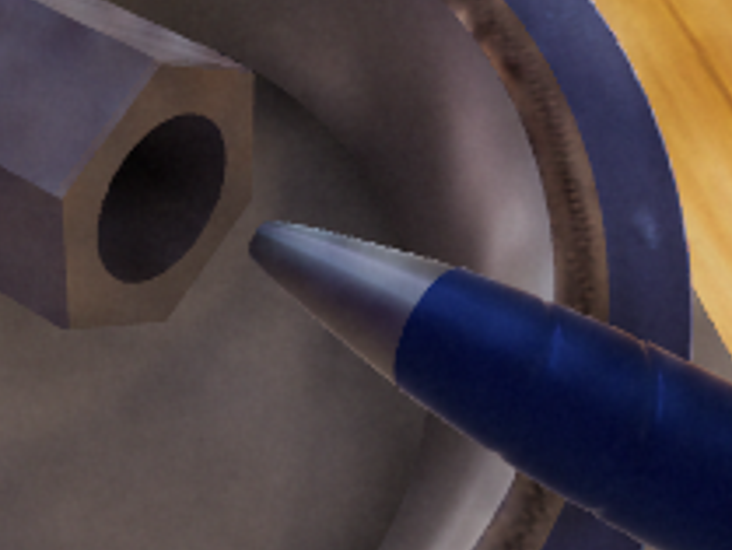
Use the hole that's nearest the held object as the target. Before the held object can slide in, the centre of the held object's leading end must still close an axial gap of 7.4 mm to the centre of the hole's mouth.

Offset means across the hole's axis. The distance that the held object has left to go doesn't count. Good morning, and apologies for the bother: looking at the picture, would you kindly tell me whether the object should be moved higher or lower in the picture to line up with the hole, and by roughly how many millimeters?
Lower, by 0.7 mm
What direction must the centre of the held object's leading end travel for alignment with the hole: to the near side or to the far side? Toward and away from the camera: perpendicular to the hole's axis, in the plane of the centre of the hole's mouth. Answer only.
Near side
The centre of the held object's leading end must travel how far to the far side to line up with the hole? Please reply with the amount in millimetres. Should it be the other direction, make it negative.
-1.6
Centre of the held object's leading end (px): (262, 240)
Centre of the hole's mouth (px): (163, 199)
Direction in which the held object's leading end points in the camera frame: [-0.75, -0.37, 0.54]
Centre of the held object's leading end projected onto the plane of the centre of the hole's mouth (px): (178, 196)
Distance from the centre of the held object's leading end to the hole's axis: 1.7 mm
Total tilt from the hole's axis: 0°
